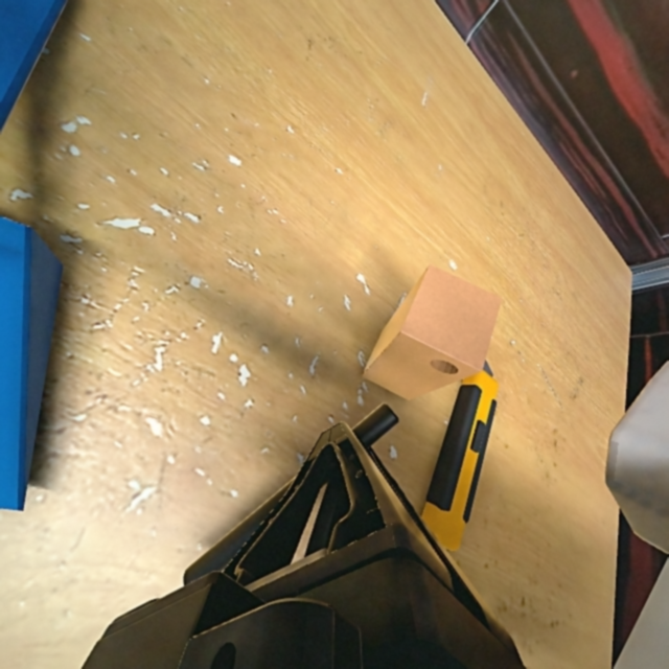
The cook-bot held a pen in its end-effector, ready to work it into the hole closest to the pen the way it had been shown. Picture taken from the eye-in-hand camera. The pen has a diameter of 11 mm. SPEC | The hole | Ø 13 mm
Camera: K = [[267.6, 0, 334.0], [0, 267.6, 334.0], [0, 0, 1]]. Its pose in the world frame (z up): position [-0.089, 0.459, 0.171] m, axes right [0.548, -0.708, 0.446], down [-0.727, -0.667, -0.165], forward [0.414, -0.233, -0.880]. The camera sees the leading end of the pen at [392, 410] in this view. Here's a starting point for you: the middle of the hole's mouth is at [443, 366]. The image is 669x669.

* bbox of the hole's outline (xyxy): [430, 359, 458, 373]
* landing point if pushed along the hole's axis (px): [413, 358]
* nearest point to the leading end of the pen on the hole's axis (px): [424, 423]

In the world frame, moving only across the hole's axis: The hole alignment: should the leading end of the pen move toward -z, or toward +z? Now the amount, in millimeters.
12 mm +z
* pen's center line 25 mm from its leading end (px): [351, 446]

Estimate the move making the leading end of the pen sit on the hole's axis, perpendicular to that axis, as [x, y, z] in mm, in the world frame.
[1.3, -9.0, 11.7]

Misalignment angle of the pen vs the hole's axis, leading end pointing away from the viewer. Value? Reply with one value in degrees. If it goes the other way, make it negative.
-11

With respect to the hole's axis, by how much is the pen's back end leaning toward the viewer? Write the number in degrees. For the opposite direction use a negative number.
-11
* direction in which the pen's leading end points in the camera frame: [0.77, -0.64, 0.03]

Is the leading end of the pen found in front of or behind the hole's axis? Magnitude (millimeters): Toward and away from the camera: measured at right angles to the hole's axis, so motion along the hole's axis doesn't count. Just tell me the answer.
3 mm behind

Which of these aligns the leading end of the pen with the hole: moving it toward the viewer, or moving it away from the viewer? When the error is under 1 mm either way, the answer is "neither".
toward

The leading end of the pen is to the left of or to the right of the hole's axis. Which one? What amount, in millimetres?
14 mm left

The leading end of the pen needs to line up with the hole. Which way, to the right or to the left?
right

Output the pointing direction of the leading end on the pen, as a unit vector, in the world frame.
[0.90, -0.13, 0.42]

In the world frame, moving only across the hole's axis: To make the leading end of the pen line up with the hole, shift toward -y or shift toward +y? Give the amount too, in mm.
9 mm -y
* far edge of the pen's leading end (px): [393, 412]

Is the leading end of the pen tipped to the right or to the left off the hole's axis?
right

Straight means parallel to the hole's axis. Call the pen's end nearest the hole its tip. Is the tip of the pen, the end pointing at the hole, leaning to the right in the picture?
Yes
